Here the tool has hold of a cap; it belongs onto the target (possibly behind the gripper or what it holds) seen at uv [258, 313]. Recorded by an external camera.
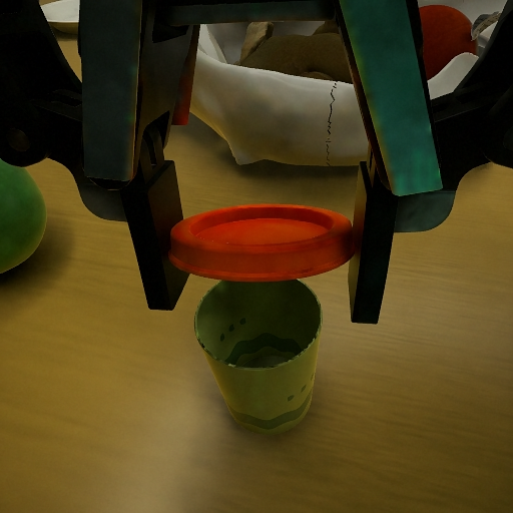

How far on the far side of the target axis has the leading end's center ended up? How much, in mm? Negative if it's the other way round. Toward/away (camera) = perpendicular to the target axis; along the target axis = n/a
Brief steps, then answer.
Leading end at (262, 248), target at (258, 313)
Gap along the axis ≈ 34.4 mm
Pushed straight on, it lands at (263, 325)
Its miss has a component of 11.7 px to the near side
Scale that way ≈ 2.25 px/mm
Offset = 11.7 / 2.25 = 5.2 mm
Final answer: -5.2
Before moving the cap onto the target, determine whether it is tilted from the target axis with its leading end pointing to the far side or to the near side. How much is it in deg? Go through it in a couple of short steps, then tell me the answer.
If it were straight, the cap would be seen about 49° from end-on
It's seen about 71° from end-on
Its top leans 71 - 49 = 22° to the far side, so its leading end points to the near side
Final answer: 22° to the near side
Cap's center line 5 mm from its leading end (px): (261, 231)
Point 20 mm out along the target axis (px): (257, 272)
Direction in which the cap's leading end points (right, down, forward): [0.04, 0.94, 0.34]
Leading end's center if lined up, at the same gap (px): (256, 237)
